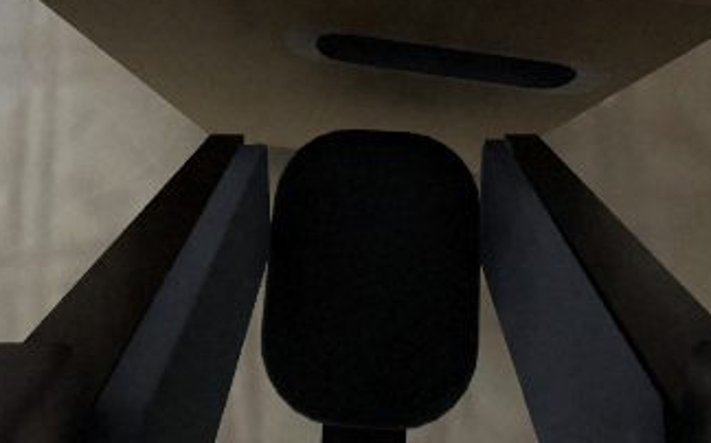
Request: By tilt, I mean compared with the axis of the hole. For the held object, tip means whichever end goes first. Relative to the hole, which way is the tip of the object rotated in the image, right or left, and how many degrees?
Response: Left, 4 degrees
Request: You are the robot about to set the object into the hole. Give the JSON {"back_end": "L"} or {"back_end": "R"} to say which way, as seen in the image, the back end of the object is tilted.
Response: {"back_end": "R"}
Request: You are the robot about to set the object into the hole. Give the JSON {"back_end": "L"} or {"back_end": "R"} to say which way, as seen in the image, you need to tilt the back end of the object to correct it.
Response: {"back_end": "L"}
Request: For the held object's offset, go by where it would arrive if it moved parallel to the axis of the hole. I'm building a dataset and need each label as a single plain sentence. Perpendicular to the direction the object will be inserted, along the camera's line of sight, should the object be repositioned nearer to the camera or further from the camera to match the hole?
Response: It should be repositioned nearer to the camera.
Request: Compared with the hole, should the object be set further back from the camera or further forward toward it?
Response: Further forward
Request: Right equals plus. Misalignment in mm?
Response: -6 mm
